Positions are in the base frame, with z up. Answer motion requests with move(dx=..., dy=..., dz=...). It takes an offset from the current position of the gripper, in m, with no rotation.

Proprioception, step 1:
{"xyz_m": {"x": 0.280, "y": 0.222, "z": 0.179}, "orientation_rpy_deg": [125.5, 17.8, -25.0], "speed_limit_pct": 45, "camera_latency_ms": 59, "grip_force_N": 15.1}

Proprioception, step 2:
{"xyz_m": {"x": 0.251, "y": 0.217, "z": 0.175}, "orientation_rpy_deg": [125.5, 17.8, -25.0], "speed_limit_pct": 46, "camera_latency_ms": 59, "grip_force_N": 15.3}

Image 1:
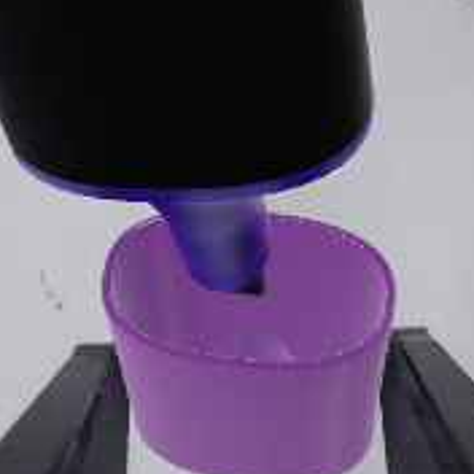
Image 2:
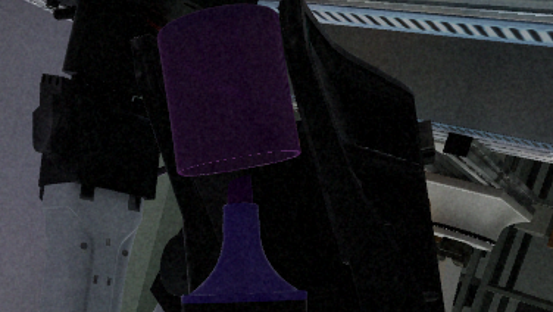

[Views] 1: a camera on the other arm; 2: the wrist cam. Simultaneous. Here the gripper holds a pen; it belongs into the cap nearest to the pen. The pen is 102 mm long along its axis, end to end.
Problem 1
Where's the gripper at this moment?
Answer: {"x": 0.251, "y": 0.217, "z": 0.175}
